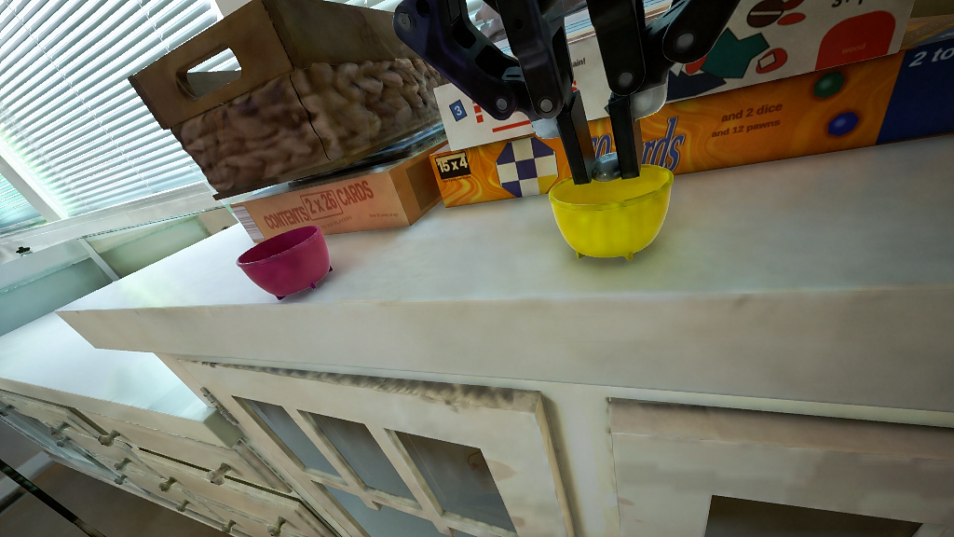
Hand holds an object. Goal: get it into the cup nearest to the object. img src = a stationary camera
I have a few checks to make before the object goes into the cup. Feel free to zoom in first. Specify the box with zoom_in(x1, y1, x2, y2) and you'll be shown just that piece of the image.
zoom_in(480, 60, 730, 310)
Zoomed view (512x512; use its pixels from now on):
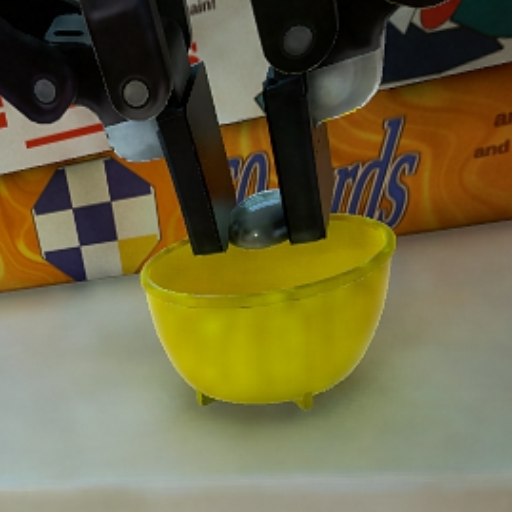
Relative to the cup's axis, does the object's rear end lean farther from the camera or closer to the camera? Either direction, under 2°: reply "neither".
Closer
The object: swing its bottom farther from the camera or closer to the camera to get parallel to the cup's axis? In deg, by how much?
Closer, 17°
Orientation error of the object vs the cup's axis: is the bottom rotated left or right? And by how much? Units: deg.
Right, 7°
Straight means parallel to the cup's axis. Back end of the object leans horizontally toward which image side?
Left
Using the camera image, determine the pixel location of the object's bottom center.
(267,231)
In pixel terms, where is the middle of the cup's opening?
(258,251)
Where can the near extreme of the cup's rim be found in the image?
(260,293)
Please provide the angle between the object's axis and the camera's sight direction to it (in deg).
55°
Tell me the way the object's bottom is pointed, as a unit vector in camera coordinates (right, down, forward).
[0.45, 0.63, 0.64]
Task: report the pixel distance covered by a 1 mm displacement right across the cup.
4.4
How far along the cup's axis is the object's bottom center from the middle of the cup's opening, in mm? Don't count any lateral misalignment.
5.0 mm
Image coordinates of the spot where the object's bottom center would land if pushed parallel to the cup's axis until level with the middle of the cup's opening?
(268,251)
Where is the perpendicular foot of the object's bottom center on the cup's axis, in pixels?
(257,232)
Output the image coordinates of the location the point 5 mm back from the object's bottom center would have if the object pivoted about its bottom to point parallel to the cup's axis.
(266,210)
